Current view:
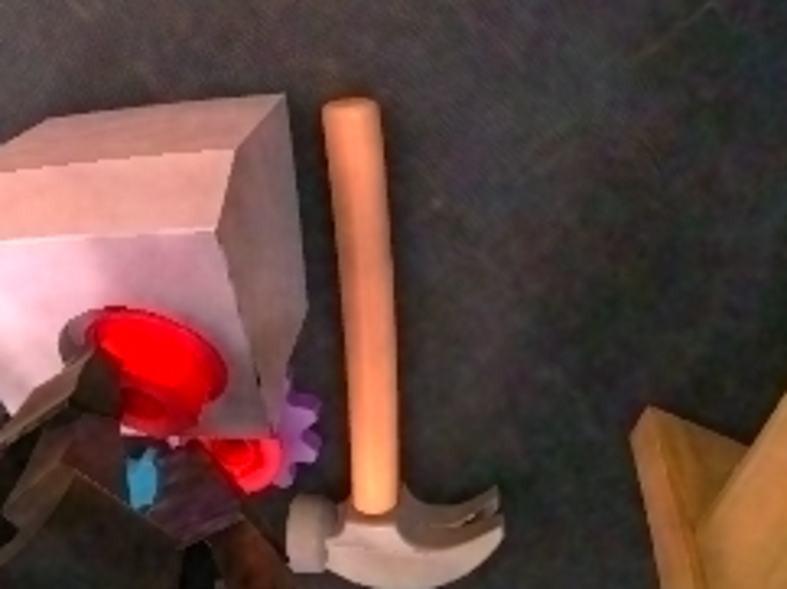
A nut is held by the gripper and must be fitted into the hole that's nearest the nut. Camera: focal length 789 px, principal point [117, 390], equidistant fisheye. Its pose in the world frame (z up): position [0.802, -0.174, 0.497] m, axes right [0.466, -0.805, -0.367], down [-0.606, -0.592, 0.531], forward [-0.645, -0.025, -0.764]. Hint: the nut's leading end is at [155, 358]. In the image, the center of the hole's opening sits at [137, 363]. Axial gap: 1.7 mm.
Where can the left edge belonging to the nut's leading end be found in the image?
[84, 333]
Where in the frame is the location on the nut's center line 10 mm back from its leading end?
[142, 394]
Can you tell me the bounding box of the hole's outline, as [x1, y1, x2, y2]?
[58, 307, 220, 412]
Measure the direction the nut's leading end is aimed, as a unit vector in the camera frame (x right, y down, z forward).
[0.32, -0.82, 0.48]
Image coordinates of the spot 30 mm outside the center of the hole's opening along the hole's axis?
[105, 472]
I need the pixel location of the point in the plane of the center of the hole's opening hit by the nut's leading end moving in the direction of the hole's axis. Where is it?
[157, 352]
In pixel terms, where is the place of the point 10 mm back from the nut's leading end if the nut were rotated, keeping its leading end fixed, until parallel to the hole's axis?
[145, 393]
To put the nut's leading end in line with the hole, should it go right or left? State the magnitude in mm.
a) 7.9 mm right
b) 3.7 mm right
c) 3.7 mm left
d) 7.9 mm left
c
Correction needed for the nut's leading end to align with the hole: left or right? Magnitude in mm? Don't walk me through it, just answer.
3.7 mm left
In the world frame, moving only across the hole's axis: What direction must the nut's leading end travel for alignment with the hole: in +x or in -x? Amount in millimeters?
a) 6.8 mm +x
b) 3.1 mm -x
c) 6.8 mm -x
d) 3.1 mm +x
c
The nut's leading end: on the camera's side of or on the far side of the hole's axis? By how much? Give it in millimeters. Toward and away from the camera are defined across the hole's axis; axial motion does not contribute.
6.2 mm to the camera's side
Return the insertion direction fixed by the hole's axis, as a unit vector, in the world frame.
[0.24, 0.26, -0.93]
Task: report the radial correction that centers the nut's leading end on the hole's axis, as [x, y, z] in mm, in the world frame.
[-6.8, 2.0, -1.2]
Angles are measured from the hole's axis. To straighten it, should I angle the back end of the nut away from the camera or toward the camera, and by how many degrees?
Toward the camera, 5 degrees
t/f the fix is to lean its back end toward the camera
true
